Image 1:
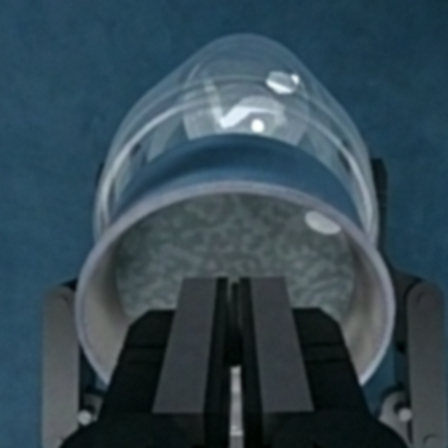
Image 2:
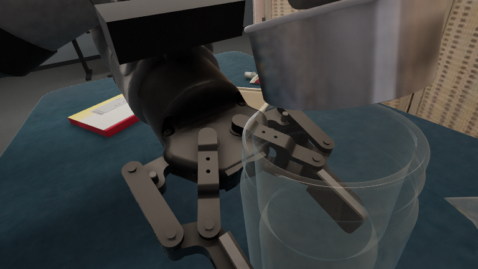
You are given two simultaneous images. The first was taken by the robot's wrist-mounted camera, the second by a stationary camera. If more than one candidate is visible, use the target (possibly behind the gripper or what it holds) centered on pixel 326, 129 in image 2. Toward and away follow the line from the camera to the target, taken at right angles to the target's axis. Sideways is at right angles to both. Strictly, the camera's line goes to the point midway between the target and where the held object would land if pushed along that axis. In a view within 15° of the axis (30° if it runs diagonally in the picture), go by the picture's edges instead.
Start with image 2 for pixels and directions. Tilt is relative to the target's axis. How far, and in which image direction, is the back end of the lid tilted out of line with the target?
10° to the left

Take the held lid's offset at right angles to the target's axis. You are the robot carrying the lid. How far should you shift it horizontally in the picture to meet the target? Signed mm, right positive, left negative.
-2.1 mm

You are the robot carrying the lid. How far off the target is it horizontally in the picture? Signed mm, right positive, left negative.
+2.1 mm

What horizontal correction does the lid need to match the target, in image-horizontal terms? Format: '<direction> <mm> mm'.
left 2.1 mm

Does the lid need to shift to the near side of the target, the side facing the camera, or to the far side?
far

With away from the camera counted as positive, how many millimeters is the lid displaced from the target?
-2.0 mm

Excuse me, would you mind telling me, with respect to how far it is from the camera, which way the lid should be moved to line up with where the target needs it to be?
Farther from the camera

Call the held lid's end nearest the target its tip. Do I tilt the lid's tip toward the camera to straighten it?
No.
